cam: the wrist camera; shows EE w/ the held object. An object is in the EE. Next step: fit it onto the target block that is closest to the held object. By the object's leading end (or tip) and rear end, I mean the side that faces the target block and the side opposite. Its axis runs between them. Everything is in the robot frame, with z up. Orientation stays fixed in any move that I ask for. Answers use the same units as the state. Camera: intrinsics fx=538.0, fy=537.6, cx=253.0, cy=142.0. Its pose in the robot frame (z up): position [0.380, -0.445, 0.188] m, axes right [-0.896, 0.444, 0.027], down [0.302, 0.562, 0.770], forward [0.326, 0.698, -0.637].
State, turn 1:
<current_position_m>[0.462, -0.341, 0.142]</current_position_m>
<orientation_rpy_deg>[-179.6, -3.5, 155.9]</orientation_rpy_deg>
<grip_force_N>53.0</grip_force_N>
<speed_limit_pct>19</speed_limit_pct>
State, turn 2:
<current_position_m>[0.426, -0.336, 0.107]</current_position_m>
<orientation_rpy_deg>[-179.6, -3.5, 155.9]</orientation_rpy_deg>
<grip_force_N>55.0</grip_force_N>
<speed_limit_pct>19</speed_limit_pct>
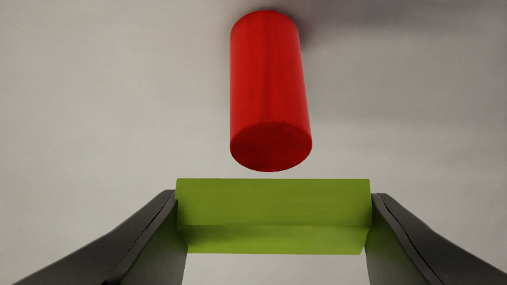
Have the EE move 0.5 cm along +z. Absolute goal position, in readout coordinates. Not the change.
[0.426, -0.336, 0.112]

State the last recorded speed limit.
19%

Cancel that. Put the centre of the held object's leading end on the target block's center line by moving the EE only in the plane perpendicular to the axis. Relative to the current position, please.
[-0.001, -0.002, 0.000]

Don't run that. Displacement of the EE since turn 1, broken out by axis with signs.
[-0.036, 0.005, -0.035]
